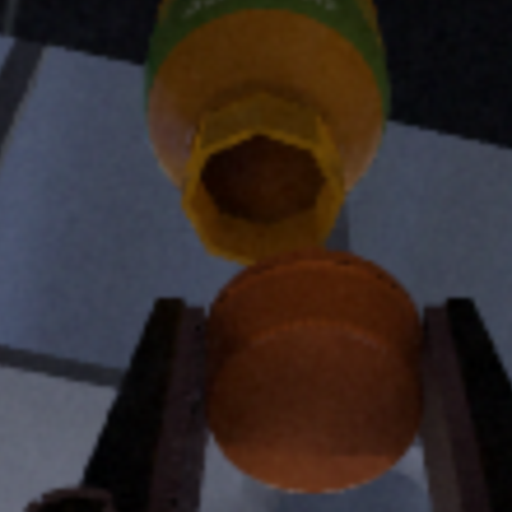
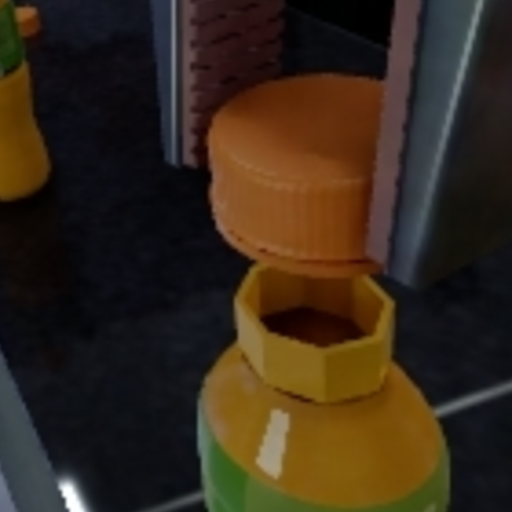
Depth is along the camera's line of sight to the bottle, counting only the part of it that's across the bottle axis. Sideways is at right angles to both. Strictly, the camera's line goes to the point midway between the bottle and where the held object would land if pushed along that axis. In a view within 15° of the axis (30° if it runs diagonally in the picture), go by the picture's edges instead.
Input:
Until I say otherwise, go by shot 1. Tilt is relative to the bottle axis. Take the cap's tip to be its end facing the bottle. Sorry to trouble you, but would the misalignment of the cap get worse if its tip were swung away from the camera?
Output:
No

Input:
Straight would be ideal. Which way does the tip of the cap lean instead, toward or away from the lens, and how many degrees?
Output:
Toward the lens, 3°

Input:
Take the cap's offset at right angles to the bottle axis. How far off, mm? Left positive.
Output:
-7.5 mm

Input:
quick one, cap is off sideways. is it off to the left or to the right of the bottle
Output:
to the right

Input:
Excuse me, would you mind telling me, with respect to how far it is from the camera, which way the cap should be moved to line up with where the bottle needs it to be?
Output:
Nearer the camera

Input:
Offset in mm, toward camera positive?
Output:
-7.0 mm

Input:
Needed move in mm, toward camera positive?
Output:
7.0 mm
